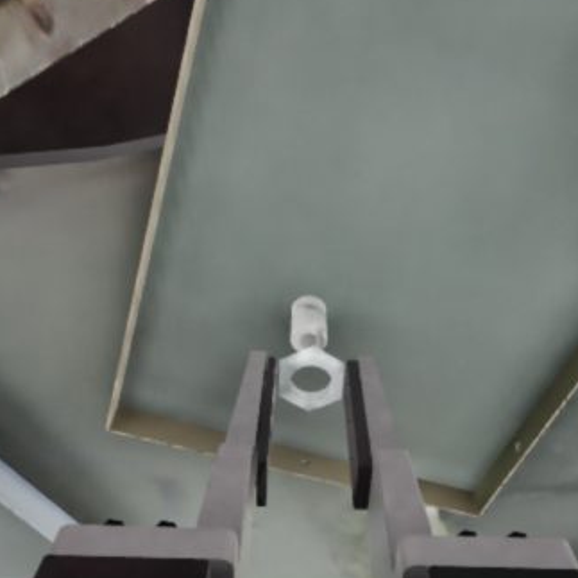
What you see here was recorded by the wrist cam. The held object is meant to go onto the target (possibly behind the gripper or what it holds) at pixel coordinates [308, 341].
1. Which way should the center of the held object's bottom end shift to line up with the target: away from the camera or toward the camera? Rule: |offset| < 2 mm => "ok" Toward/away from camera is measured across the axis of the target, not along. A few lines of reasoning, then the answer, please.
Leading end at [311, 375], target at [308, 341]
Gap along the axis ≈ 20.5 mm
Pushed straight on, it lands at [310, 333]
Its miss has a component of 7.7 px toward the camera
Scale that way ≈ 2.75 px/mm
Offset = 7.7 / 2.75 = 2.8 mm
Answer: away

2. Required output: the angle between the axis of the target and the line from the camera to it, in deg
35°

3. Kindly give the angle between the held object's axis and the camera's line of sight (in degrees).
35°

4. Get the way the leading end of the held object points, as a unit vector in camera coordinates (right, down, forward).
[-0.01, -0.53, 0.85]
